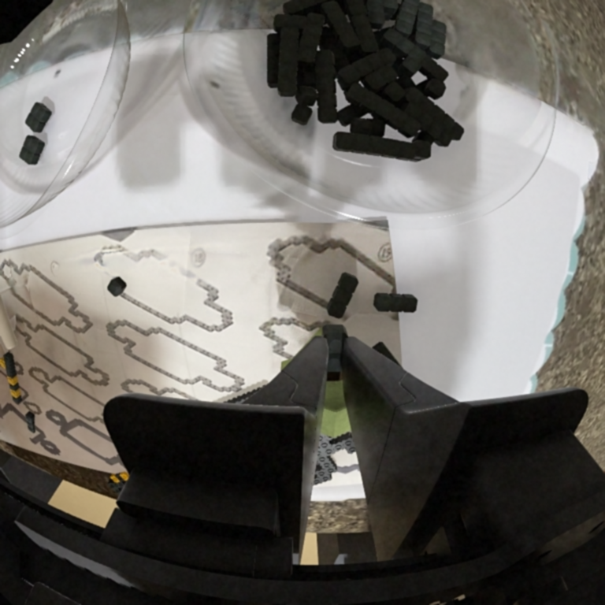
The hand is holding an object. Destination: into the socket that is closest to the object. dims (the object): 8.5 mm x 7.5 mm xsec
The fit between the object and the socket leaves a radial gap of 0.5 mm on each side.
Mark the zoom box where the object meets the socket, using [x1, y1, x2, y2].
[260, 320, 390, 450]
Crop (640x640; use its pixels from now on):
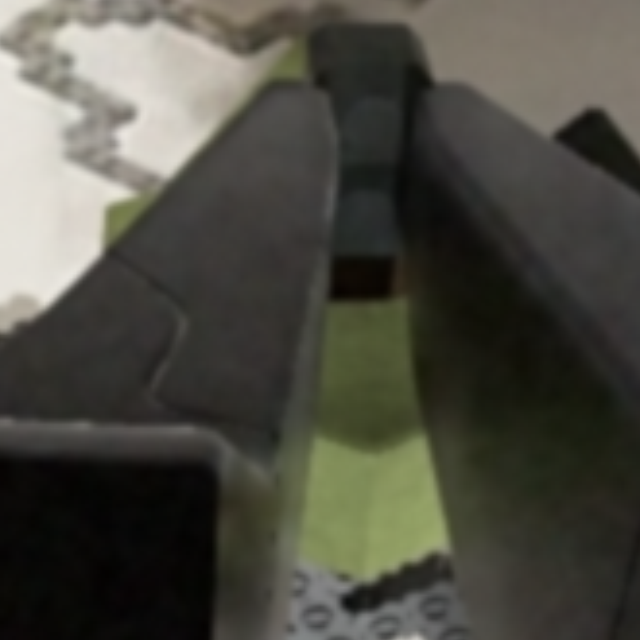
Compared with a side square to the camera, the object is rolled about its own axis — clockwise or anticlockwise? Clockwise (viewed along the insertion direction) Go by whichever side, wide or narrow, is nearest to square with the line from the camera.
Anticlockwise
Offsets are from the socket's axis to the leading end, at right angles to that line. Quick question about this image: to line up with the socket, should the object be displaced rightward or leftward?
It should be displaced leftward.
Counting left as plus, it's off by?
-0.7 mm
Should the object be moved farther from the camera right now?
Yes
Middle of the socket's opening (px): (345, 271)
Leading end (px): (356, 234)
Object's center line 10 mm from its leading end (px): (365, 117)
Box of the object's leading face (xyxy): [296, 208, 416, 261]
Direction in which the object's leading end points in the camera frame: [-0.02, 0.93, 0.36]
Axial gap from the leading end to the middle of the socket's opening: 8.0 mm
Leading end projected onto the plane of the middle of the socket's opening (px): (350, 322)
